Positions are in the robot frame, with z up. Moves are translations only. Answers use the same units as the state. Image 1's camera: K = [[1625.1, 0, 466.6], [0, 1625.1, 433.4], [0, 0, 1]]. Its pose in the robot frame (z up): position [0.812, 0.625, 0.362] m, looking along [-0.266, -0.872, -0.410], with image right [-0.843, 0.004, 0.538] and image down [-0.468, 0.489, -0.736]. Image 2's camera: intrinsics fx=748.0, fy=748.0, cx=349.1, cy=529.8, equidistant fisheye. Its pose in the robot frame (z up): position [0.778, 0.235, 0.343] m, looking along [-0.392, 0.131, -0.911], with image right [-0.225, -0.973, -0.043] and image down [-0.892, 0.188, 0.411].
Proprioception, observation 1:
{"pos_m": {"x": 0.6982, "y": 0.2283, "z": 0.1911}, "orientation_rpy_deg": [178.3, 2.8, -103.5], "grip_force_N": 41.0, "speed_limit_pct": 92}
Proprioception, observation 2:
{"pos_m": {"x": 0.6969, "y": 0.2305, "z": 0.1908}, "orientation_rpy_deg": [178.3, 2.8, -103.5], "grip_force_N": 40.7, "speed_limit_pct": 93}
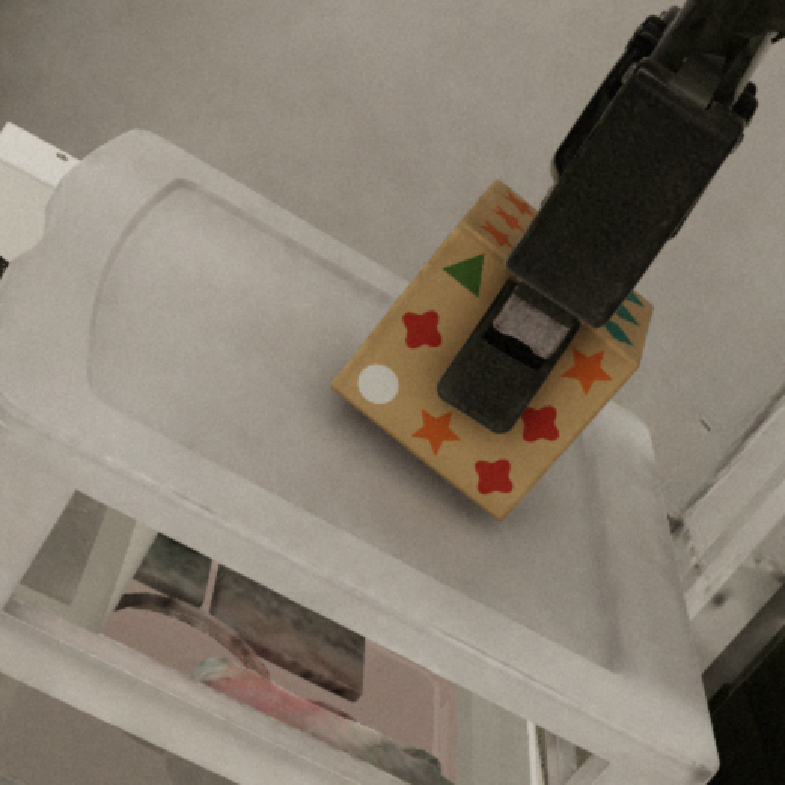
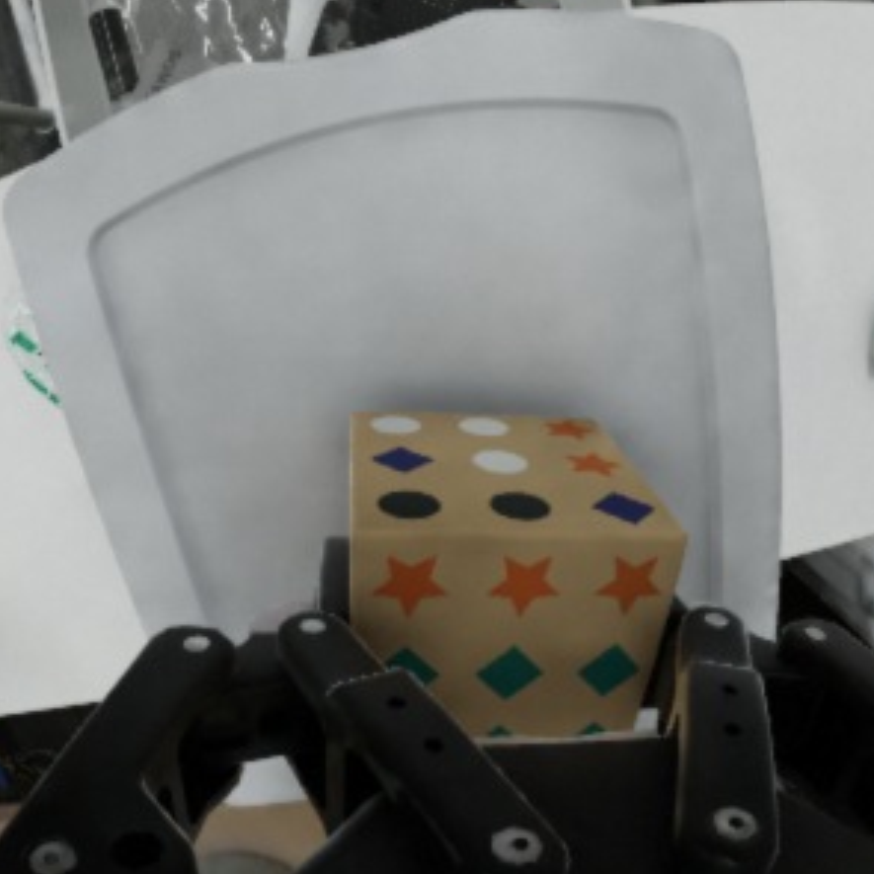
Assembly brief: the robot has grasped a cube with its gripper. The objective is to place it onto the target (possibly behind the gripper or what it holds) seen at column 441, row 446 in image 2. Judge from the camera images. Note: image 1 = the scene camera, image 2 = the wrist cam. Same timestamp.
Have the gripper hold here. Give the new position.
{"x": 0.6969, "y": 0.2305, "z": 0.1908}
